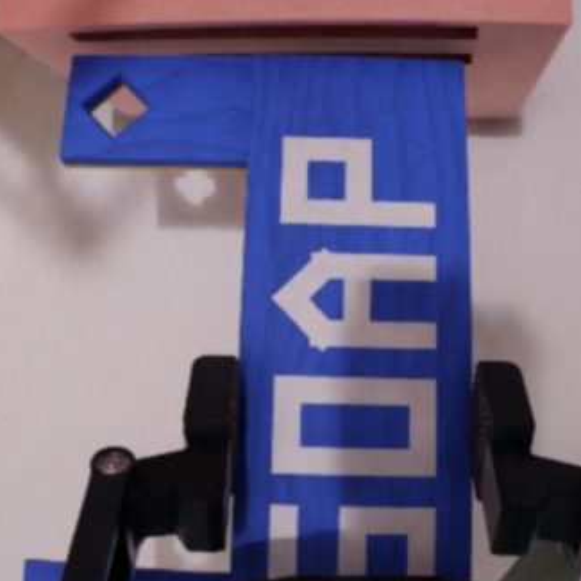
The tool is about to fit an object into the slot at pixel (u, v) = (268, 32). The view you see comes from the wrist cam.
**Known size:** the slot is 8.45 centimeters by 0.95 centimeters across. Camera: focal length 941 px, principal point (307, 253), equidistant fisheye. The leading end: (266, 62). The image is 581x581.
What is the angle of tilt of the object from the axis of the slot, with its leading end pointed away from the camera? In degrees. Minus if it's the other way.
14

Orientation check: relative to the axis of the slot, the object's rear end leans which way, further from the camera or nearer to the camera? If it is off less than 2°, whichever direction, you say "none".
Nearer

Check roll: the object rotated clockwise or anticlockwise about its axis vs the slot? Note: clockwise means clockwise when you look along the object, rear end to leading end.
Clockwise

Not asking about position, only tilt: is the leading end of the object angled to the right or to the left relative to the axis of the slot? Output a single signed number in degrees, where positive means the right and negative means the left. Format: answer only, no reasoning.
1

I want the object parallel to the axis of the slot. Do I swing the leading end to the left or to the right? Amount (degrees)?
1° left

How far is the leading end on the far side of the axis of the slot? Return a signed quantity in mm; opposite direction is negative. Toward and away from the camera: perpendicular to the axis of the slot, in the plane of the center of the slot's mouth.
10.0

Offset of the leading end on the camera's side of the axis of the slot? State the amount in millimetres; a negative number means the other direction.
-10.0
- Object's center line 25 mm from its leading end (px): (260, 171)
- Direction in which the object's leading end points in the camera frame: [0.03, -0.96, 0.28]
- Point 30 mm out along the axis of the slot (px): (263, 178)
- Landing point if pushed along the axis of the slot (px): (266, 44)
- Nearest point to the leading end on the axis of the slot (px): (268, 50)
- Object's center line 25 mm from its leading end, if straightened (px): (262, 178)
